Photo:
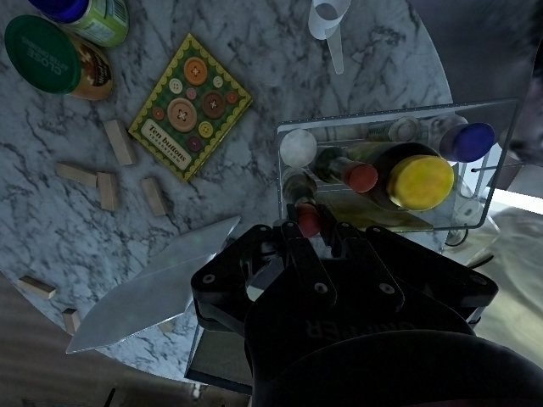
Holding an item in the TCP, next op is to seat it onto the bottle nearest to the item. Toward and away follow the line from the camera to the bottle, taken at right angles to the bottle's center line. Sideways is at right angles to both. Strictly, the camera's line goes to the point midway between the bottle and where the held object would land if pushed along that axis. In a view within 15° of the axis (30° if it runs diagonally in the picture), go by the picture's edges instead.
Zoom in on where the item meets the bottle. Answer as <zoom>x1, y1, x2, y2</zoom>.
<zoom>260, 160, 360, 260</zoom>
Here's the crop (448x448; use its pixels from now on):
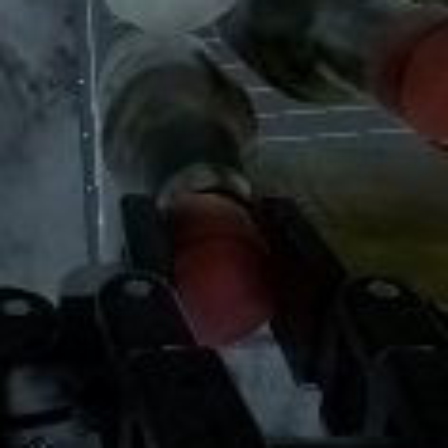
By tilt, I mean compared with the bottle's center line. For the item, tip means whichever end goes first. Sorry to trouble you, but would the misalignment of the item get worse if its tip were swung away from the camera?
No
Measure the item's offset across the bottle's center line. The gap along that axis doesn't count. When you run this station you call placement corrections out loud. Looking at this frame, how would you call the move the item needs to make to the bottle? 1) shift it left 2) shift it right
2
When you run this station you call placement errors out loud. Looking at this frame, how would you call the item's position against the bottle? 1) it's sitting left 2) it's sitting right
1
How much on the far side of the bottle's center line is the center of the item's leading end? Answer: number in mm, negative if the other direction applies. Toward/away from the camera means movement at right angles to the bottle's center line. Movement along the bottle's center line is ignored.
0.4
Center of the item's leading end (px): (198, 247)
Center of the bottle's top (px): (214, 234)
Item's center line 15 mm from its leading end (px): (209, 283)
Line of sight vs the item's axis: 29°
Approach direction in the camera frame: [0.05, -0.31, 0.95]
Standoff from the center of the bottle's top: 2.8 mm
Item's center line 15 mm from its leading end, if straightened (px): (207, 276)
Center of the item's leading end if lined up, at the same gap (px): (216, 239)
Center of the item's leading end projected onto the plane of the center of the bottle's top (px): (196, 242)
